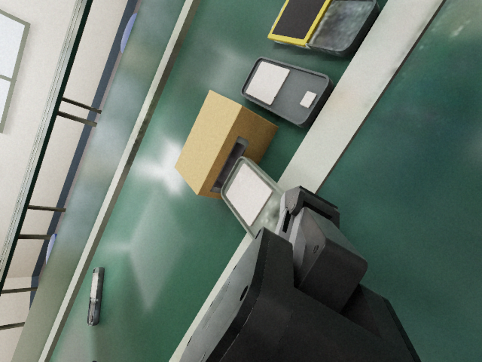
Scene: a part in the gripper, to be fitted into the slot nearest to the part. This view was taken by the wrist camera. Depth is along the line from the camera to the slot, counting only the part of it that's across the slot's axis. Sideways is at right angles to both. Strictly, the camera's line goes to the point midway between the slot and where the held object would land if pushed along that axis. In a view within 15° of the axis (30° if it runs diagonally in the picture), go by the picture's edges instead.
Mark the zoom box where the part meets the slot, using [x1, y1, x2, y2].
[210, 110, 330, 230]
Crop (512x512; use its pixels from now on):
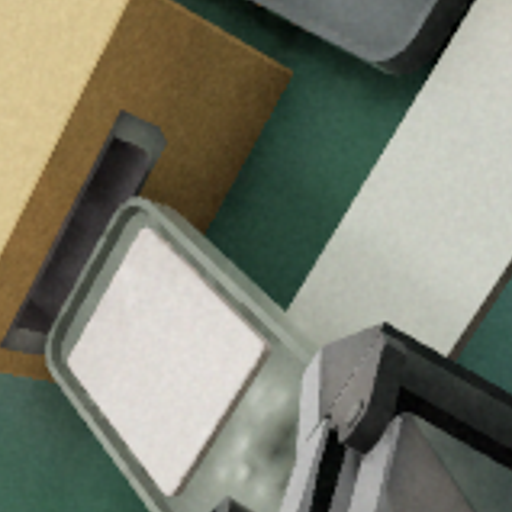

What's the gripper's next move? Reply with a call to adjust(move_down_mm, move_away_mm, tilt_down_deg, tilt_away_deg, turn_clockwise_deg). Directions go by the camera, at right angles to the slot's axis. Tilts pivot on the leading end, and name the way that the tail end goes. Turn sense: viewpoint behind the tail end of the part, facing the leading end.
adjust(-4.3, -10.1, -5, 1, 2)

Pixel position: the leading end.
(99, 276)

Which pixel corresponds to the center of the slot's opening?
(85, 240)

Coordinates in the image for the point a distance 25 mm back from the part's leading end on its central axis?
(148, 331)

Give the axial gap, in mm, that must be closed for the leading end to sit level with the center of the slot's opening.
1.5 mm

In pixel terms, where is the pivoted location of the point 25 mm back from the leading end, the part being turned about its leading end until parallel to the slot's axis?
(156, 326)

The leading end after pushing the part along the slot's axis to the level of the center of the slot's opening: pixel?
(96, 273)
